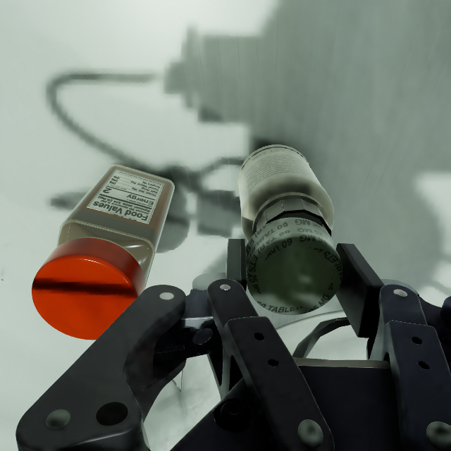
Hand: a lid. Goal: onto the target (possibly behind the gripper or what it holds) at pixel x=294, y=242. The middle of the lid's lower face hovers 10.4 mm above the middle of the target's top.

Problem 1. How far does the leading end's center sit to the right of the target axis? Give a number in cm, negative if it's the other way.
-0.43

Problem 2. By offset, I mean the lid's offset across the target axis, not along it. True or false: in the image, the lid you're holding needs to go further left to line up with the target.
False

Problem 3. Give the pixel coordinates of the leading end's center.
(289, 258)

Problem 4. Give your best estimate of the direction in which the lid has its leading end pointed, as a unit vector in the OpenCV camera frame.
[0.00, -0.46, 0.89]

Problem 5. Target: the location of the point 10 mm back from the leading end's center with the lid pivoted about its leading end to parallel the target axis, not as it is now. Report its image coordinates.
(293, 271)

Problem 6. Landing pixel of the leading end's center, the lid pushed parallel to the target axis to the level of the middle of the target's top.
(285, 246)
